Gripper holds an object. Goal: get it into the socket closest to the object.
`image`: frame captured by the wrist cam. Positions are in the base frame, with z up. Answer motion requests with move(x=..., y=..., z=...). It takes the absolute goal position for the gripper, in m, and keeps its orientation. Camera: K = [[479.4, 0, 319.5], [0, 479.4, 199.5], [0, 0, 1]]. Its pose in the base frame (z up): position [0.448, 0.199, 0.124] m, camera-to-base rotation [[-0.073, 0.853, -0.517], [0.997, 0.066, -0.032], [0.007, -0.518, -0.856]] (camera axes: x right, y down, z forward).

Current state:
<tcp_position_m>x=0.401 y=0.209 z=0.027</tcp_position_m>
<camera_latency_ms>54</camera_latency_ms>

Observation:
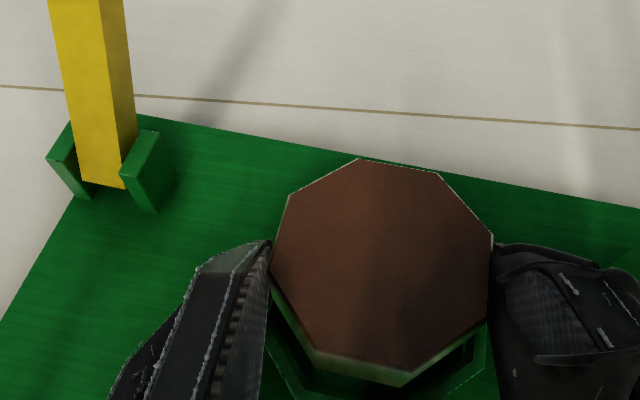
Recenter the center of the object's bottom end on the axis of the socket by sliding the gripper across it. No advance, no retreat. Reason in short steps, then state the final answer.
Now at x=0.401 y=0.209 z=0.027
Move by x=0.002 y=0.000 z=0.000
x: 0.401 + 0.002 = 0.403
y: 0.209 + 0.000 = 0.209
z: 0.027 + 0.000 = 0.027
Final answer: move(x=0.403, y=0.209, z=0.027)

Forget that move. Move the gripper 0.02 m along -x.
move(x=0.381, y=0.209, z=0.027)
